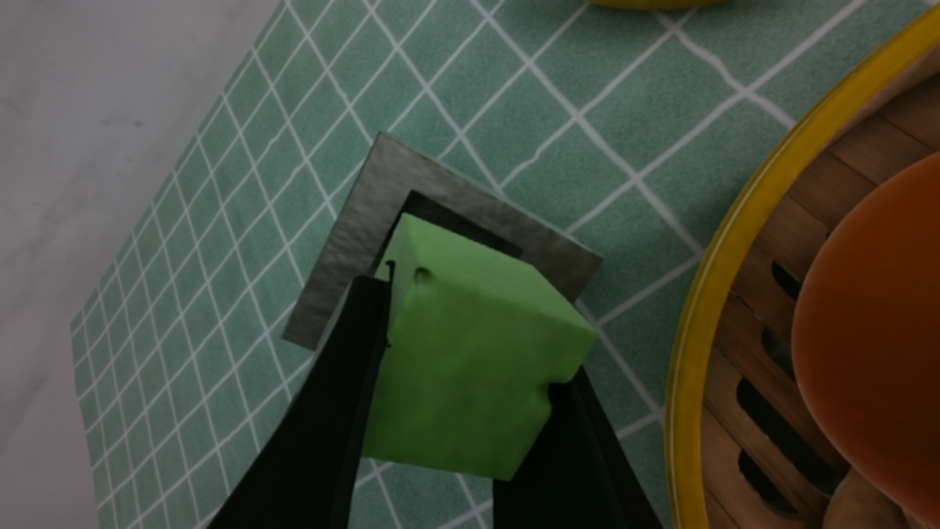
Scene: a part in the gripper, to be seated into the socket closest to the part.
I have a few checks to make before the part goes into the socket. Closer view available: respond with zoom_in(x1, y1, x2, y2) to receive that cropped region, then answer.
zoom_in(230, 40, 600, 410)
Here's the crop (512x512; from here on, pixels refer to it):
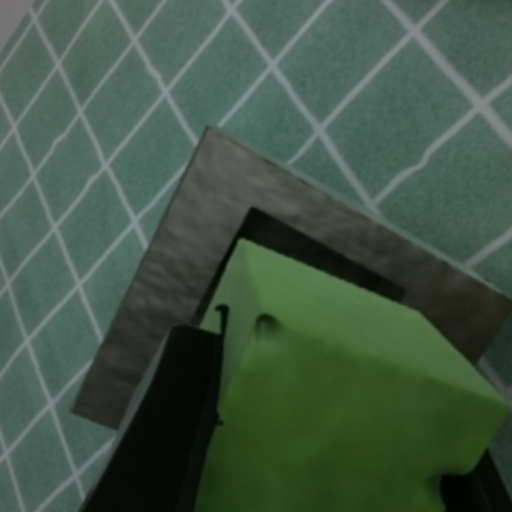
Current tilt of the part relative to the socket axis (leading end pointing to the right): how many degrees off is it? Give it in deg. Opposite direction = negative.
-7
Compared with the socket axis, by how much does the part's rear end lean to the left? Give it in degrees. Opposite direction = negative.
-7
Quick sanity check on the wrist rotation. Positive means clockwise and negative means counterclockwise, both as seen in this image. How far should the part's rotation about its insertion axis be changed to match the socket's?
4°
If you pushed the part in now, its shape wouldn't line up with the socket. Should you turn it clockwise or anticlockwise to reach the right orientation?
Turn it clockwise.
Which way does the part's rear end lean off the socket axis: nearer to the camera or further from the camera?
Further
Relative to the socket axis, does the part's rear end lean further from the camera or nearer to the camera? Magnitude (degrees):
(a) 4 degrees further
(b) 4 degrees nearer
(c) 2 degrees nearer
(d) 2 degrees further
a
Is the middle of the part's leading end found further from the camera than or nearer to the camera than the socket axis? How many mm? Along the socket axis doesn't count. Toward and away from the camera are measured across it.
Nearer, 1.6 mm
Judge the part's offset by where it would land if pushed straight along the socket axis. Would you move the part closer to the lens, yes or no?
No
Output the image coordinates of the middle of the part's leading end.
(292, 365)
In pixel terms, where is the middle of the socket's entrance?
(290, 326)
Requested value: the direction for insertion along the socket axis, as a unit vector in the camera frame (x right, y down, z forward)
[-0.12, -0.32, 0.94]
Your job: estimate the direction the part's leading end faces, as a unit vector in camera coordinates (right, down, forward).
[-0.24, -0.37, 0.90]
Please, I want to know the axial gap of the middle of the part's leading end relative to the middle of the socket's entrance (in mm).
23.6 mm
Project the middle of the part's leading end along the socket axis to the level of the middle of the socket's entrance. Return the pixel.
(286, 319)
